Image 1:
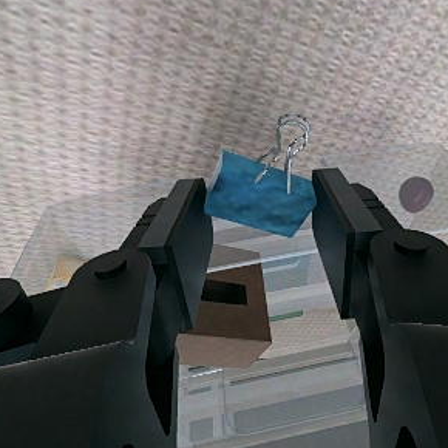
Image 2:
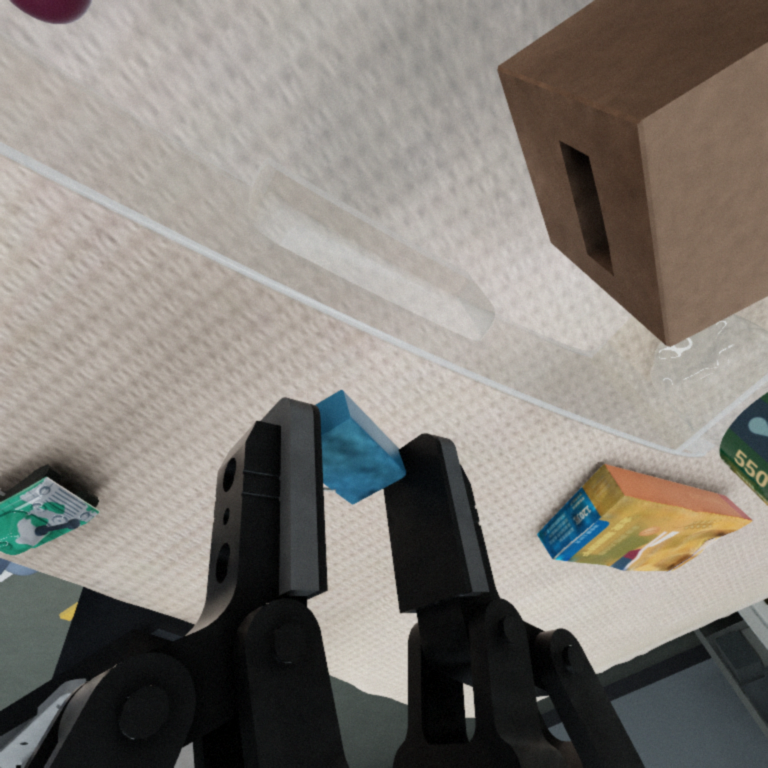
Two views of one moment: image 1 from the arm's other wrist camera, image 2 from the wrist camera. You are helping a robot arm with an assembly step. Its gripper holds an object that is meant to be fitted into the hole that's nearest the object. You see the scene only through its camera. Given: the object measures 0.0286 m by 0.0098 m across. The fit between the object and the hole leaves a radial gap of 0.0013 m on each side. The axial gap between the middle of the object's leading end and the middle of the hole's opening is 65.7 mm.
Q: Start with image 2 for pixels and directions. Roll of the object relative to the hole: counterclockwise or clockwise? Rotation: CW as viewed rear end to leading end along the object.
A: clockwise
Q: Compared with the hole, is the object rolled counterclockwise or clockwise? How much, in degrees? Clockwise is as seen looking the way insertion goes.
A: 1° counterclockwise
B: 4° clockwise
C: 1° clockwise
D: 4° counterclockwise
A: B
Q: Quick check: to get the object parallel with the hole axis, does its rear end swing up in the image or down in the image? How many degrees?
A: 0°
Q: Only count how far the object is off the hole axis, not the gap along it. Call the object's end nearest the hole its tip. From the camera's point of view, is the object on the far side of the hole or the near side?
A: The near side
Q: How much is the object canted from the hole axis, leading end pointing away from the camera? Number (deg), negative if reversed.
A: 1
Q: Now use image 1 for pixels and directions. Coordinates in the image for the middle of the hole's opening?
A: (217,291)
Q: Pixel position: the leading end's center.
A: (248,216)
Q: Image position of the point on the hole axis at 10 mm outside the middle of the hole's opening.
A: (223,279)
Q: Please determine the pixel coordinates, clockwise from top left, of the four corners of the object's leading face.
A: (204,193), (288,219), (291,239), (201,214)
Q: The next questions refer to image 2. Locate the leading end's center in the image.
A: (377,434)
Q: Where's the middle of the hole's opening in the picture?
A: (588,212)
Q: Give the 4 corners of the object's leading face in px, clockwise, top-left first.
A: (342,388), (398,446), (408,475), (350,418)
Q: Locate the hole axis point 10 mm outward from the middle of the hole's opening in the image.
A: (547,237)
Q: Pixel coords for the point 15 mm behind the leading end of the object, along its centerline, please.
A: (324,463)
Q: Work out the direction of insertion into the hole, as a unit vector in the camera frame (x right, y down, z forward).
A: [0.85, -0.49, -0.18]
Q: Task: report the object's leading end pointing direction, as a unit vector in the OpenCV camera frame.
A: [0.85, -0.49, -0.17]
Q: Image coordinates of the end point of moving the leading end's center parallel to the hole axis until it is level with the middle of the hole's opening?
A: (642,288)
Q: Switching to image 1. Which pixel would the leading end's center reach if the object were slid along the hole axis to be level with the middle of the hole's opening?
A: (191,321)
